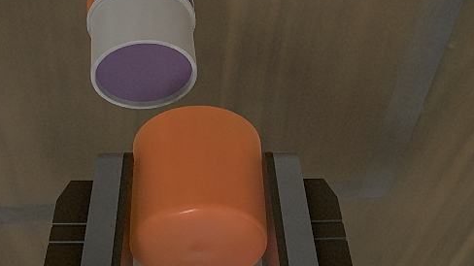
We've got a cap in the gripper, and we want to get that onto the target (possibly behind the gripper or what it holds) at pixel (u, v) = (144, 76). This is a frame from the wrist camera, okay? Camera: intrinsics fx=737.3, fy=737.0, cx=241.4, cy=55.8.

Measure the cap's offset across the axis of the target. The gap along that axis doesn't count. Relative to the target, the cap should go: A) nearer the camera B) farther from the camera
B

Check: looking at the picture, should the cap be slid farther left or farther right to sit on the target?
Farther left

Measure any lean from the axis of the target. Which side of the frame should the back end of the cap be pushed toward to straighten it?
Right

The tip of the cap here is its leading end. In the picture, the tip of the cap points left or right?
right

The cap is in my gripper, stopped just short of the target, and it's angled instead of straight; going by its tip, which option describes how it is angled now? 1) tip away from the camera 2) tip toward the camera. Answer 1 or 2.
1

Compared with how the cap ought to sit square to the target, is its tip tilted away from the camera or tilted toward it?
Away from the camera
